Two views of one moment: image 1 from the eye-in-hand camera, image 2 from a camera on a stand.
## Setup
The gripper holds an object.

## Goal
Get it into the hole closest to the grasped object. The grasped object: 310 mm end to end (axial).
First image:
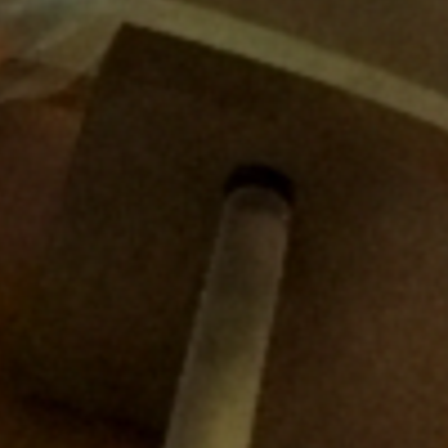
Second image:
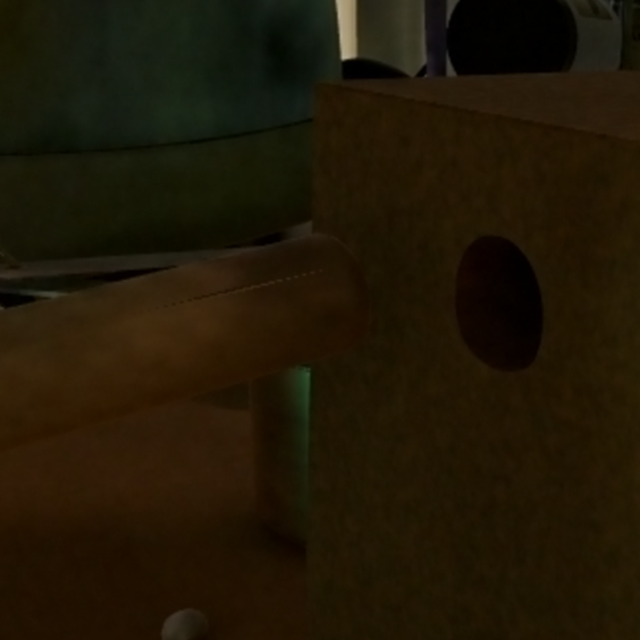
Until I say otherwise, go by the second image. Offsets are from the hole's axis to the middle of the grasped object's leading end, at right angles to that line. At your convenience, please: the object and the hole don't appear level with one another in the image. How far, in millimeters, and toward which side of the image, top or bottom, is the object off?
Toward the top, 3.0 mm
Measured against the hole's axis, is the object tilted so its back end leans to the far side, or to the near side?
Far side
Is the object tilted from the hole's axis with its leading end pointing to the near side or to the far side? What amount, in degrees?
Near side, 2°
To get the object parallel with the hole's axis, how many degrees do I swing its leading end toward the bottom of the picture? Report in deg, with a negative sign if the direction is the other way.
7
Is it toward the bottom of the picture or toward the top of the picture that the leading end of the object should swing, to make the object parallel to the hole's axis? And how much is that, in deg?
Down, 7°
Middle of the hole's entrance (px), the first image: (259, 192)
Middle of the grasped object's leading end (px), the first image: (258, 204)
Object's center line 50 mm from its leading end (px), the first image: (231, 333)
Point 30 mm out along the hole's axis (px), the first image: (252, 244)
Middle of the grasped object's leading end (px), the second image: (352, 289)
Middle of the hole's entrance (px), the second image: (497, 306)
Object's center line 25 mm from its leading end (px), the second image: (80, 360)
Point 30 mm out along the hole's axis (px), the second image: (195, 343)
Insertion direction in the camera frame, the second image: [0.85, -0.07, 0.53]
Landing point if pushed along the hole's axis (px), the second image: (495, 274)
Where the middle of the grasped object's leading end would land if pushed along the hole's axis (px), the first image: (261, 179)
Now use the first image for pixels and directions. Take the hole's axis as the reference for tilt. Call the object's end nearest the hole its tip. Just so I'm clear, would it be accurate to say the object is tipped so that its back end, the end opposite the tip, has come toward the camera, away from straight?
No
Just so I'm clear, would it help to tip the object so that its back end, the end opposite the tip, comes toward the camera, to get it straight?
Yes
